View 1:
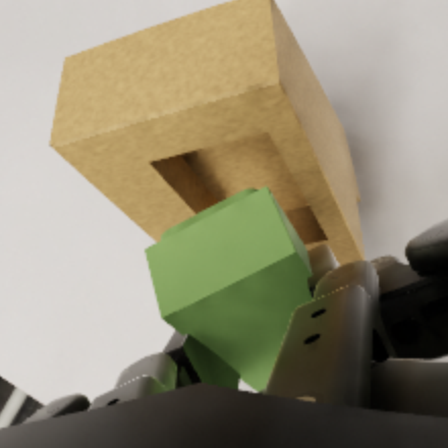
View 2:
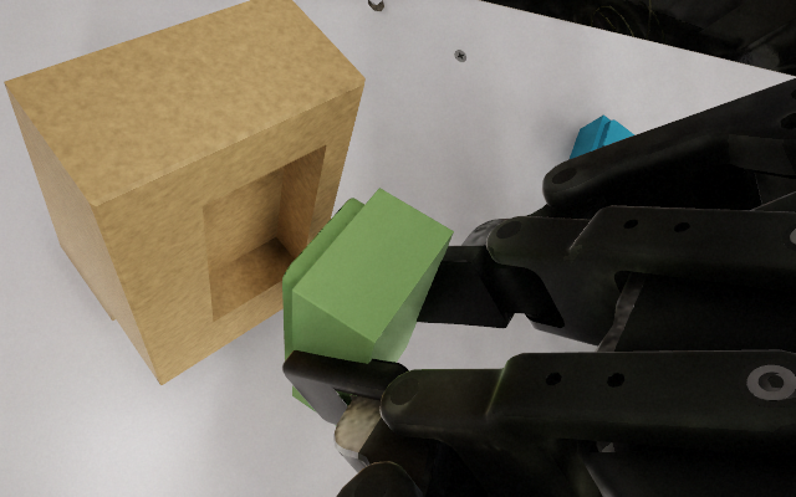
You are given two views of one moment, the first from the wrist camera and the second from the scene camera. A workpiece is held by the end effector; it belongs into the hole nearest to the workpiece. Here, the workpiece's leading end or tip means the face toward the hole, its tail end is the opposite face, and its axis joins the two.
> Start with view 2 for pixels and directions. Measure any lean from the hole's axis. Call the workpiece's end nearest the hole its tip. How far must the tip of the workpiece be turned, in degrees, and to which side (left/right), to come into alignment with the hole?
18 degrees, right
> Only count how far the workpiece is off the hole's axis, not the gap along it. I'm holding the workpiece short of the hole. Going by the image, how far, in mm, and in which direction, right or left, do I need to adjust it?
2.5 mm, left
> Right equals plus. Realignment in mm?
-2.5 mm
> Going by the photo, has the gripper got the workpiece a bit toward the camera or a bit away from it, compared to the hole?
A bit toward the camera, 4.5 mm.
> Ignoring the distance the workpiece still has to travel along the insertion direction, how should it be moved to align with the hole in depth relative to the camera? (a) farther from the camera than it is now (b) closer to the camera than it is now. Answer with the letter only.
a
